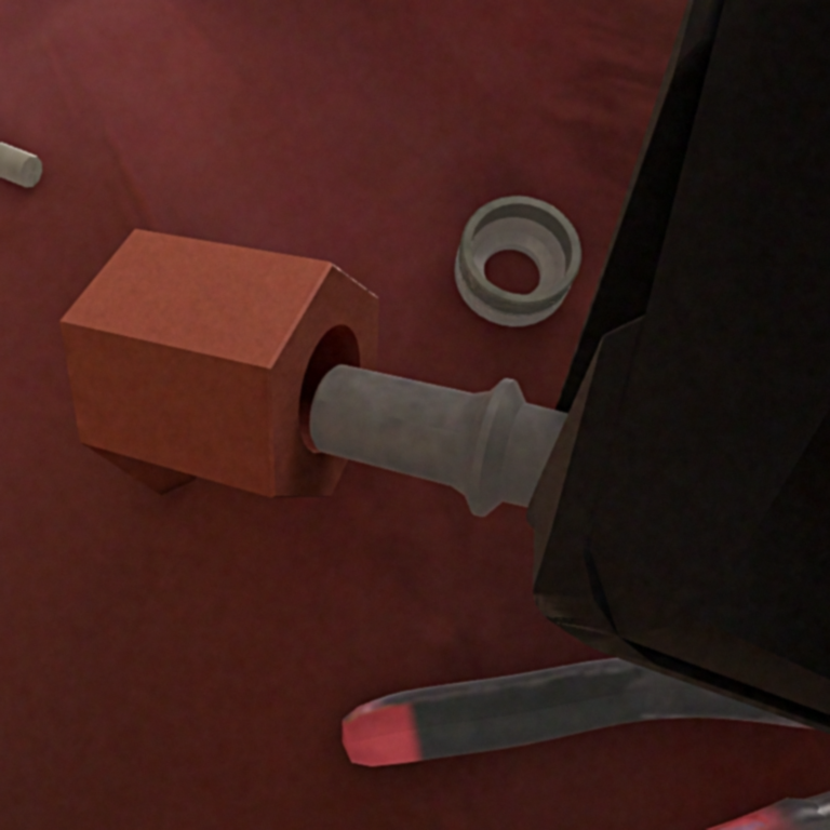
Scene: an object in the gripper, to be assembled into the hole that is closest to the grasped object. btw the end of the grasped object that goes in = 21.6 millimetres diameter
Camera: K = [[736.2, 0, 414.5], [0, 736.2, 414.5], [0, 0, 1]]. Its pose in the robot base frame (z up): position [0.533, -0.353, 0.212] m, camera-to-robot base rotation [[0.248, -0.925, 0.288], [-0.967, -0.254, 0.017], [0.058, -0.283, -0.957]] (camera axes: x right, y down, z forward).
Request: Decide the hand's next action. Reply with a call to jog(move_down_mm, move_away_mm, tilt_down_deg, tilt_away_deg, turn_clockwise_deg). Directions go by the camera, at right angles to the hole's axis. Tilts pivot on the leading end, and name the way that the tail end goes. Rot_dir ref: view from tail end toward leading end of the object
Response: jog(-3.4, 3.7, 0, -1, 0)
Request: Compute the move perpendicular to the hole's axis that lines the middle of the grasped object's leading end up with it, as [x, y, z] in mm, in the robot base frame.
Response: [4.3, -1.0, -2.4]
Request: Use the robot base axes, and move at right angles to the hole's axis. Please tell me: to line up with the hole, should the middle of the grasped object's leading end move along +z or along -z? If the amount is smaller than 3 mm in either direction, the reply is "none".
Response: none
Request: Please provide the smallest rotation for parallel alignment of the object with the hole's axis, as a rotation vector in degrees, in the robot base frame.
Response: [-1, 0, 0]
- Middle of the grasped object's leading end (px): (328, 407)
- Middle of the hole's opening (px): (331, 389)
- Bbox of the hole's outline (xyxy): [298, 324, 360, 452]
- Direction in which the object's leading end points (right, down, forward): [-0.93, -0.22, 0.30]
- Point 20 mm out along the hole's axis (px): (430, 411)
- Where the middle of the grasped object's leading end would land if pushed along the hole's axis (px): (319, 405)
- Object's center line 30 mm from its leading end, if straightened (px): (485, 444)
